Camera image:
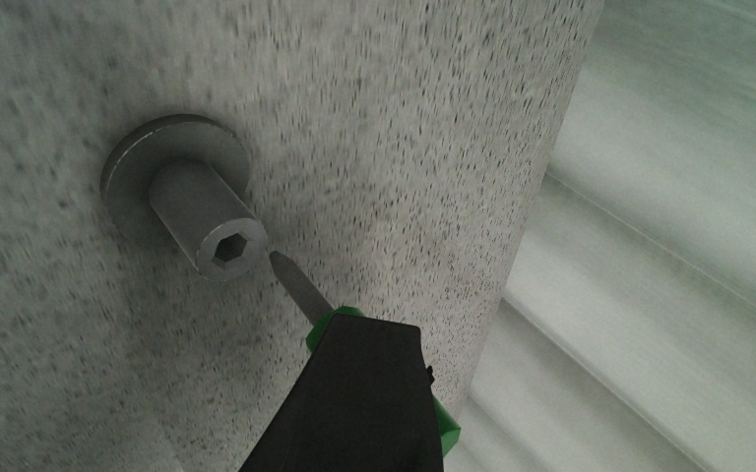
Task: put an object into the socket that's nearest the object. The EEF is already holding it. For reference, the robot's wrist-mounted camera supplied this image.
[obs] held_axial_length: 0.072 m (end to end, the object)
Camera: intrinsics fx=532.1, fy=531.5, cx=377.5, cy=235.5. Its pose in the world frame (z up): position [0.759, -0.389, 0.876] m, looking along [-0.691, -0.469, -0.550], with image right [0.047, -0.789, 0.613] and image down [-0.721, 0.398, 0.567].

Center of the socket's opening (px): (233, 251)
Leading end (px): (273, 254)
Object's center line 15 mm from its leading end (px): (299, 287)
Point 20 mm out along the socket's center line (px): (268, 295)
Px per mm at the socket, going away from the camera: 2.4
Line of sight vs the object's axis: 50 deg
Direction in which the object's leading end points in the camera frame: [-0.59, -0.59, 0.55]
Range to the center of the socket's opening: 15.6 cm
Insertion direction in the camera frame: [-0.61, -0.57, 0.55]
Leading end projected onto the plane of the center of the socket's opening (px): (266, 246)
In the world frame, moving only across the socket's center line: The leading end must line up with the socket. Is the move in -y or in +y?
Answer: +y
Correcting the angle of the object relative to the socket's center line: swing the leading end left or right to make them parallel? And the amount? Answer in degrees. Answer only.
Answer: Left, 2 deg
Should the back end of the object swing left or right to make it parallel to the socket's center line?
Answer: Right
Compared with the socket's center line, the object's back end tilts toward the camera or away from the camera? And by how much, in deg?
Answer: 0 deg
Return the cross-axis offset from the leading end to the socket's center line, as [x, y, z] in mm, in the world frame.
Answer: [3.7, 10.0, 0.0]
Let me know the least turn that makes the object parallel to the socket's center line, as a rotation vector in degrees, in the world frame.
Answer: [2, 1, 0]
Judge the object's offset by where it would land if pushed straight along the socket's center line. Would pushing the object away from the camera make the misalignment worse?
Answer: Yes
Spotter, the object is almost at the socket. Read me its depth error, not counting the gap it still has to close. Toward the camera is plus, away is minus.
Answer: -7.0 mm
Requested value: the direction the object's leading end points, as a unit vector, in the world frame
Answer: [0.01, -0.03, -1.00]
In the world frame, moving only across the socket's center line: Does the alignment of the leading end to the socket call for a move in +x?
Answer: Yes
